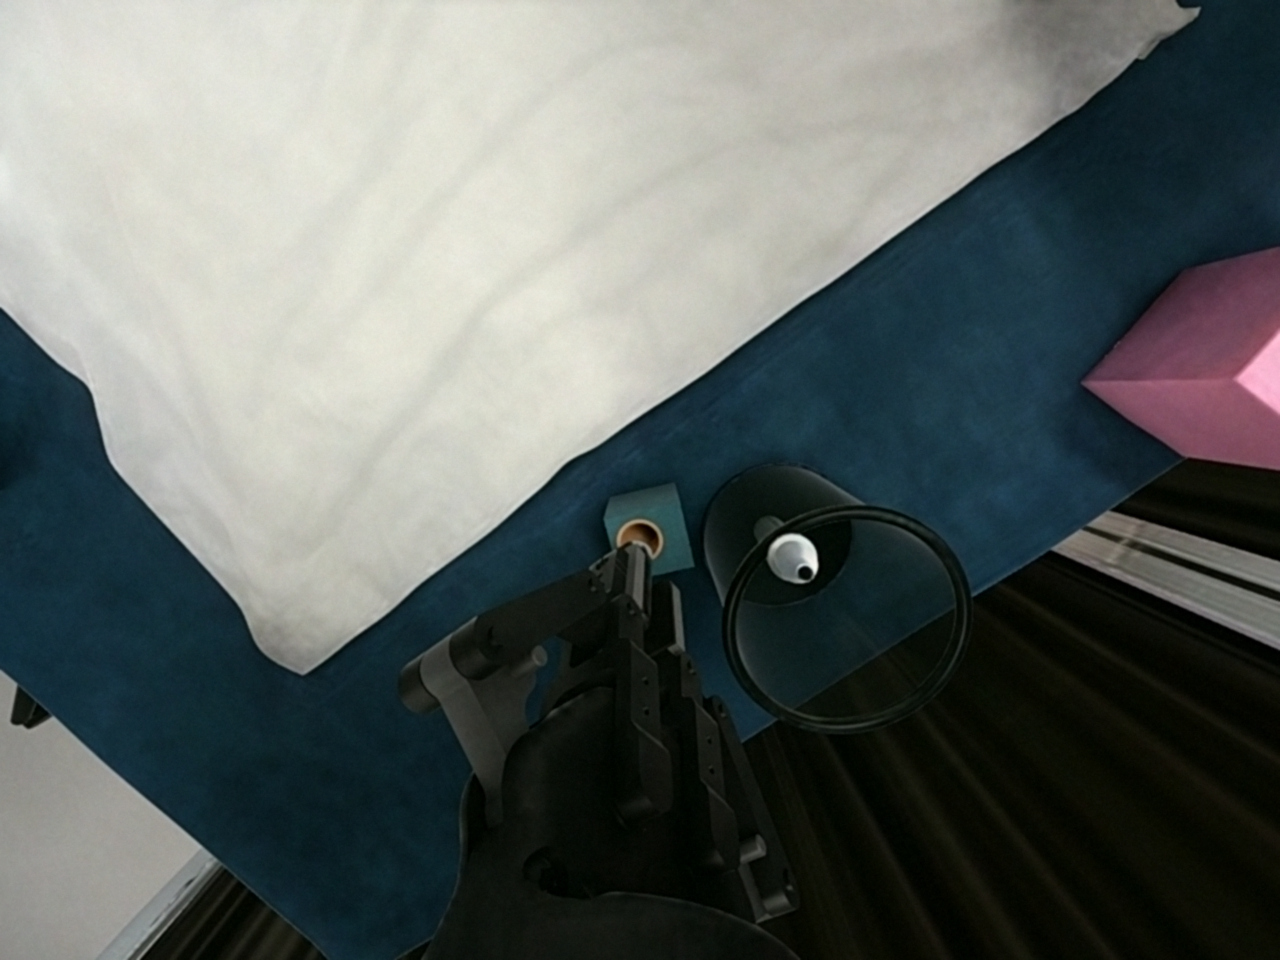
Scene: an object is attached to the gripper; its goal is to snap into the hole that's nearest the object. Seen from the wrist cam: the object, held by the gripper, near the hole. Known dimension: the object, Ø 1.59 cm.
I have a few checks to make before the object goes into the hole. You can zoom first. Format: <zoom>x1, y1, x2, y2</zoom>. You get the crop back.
<zoom>590, 510, 690, 610</zoom>
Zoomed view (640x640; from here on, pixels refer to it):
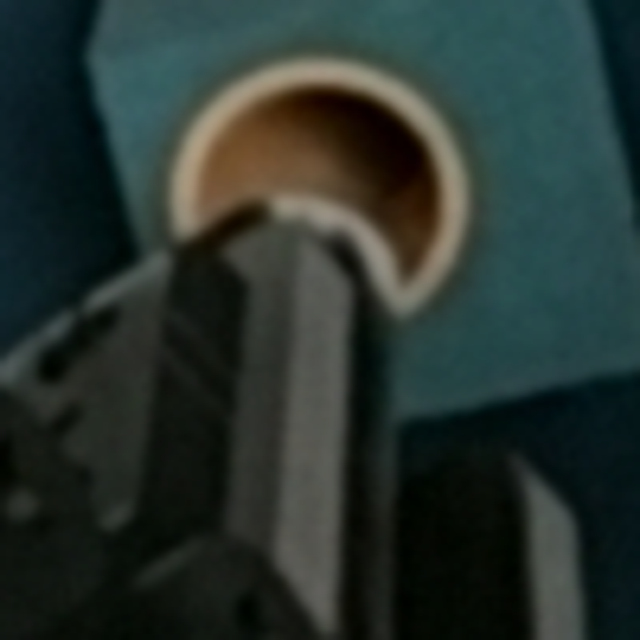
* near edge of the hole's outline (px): (324, 82)
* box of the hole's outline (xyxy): [194, 82, 443, 319]
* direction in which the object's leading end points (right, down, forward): [0.03, -0.44, 0.90]
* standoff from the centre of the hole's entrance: 4.7 mm
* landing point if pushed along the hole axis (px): (290, 264)
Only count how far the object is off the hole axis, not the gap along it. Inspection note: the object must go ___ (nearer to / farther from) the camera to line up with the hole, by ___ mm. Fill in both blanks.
Nearer to, 4.9 mm
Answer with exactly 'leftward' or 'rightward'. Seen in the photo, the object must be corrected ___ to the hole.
rightward
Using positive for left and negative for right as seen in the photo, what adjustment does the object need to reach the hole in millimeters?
-1.9 mm
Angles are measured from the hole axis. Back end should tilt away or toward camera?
toward
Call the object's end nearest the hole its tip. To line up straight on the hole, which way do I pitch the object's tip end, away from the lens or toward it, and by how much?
Away from the lens, 14°
